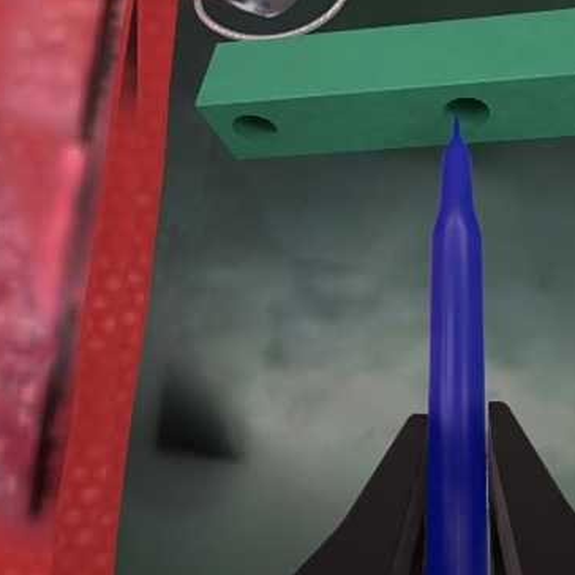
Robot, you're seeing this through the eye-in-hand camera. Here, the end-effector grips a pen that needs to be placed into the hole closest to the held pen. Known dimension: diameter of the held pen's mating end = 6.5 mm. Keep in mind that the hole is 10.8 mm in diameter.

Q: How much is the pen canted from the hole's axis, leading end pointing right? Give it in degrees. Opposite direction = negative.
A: -1

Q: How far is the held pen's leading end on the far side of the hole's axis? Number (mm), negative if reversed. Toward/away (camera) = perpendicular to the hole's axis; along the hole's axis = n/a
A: -2.7

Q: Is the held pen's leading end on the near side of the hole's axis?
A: yes

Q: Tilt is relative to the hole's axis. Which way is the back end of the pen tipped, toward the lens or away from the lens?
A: Away from the lens

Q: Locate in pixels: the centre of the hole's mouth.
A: (466, 113)

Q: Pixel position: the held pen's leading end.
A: (456, 117)

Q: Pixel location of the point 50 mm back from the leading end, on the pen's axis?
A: (456, 356)

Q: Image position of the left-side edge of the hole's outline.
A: (442, 112)

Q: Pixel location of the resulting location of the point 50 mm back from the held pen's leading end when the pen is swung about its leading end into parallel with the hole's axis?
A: (450, 344)

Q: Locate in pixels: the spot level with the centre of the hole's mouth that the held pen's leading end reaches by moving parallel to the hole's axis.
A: (456, 105)
